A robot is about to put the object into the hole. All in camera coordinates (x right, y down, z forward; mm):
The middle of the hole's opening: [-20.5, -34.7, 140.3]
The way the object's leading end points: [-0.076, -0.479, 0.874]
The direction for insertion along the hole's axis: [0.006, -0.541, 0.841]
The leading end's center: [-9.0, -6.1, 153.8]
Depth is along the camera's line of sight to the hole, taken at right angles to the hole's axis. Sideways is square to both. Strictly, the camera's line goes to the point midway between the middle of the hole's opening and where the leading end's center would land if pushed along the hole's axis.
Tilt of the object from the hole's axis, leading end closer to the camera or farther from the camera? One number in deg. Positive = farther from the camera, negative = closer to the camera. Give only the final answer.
5
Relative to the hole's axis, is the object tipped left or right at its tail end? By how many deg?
4° right
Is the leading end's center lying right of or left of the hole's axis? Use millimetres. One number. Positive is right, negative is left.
18.8
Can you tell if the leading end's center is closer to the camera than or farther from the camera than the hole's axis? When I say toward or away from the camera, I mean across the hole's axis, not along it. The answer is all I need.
farther
